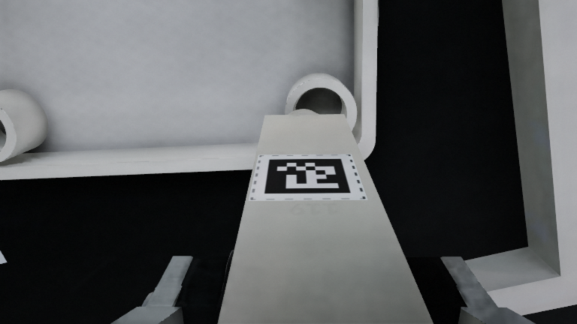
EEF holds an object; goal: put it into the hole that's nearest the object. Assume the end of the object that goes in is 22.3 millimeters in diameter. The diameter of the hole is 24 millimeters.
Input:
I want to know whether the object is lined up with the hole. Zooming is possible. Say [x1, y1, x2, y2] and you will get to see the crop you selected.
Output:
[230, 60, 400, 230]
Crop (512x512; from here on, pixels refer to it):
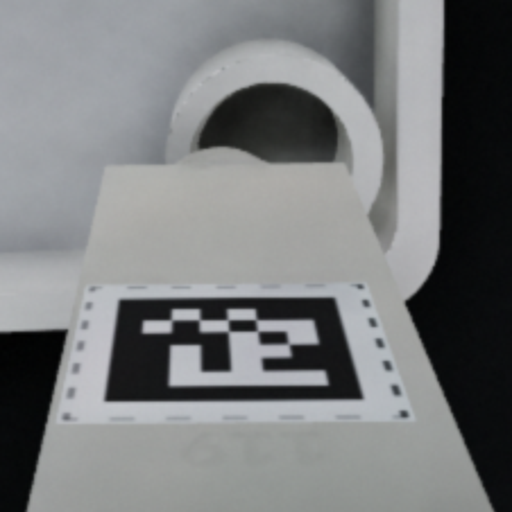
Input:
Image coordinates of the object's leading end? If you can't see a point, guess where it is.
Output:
(220, 209)
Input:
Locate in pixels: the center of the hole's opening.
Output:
(270, 164)
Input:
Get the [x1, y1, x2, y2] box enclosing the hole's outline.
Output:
[190, 83, 352, 240]
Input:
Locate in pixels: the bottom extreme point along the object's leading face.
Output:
(219, 271)
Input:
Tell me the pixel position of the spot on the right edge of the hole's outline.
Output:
(352, 164)
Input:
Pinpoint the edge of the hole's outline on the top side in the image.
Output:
(272, 82)
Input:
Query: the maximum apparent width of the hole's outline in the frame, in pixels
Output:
162 px
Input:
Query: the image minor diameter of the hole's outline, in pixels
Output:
157 px
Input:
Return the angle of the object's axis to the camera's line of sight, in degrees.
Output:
19°
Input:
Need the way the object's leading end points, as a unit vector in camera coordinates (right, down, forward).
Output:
[0.01, -0.40, 0.91]
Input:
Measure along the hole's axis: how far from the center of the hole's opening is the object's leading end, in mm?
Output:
Unclear from nearly end-on: roughly 0 to 10 mm. A side view would help.
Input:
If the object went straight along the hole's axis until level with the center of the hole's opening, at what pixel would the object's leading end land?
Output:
(219, 206)
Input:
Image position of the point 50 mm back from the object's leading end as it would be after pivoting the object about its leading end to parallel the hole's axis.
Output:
(223, 315)
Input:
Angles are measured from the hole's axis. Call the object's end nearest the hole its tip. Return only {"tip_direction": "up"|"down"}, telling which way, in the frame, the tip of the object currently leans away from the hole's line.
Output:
{"tip_direction": "up"}
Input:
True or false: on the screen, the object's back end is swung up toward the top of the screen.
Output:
False
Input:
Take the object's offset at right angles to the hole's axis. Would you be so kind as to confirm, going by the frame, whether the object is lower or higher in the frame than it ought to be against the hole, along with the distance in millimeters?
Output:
Lower, 6.6 mm
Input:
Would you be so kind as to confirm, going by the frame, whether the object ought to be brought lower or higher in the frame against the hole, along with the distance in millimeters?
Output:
Higher, 6.6 mm
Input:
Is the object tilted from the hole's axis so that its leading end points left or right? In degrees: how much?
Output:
Left, 1°
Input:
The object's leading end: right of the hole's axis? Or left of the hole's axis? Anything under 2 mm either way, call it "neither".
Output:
Left
